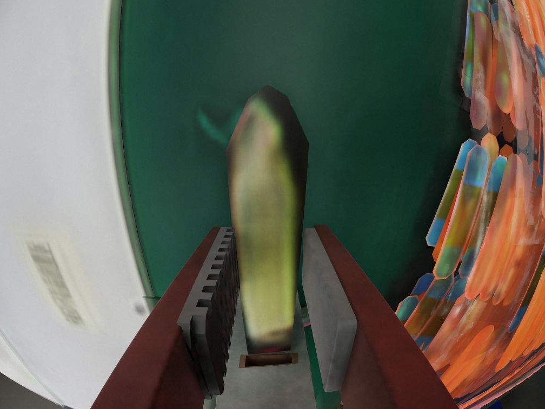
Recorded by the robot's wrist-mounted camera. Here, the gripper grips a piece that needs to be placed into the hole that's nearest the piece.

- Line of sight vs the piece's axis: 34 degrees

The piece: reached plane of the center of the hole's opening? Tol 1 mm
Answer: Yes
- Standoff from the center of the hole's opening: 0.6 mm
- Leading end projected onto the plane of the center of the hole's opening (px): (269, 350)
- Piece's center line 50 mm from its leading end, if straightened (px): (267, 251)

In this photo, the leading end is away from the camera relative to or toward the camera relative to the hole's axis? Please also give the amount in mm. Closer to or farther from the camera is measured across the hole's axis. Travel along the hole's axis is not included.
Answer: Away, 5.3 mm

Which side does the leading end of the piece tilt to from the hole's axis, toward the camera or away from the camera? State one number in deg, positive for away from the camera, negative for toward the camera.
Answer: 1

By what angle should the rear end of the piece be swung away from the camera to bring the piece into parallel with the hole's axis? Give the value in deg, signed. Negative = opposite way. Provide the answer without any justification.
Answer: 1

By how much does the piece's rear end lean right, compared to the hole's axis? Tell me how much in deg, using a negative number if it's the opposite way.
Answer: 0
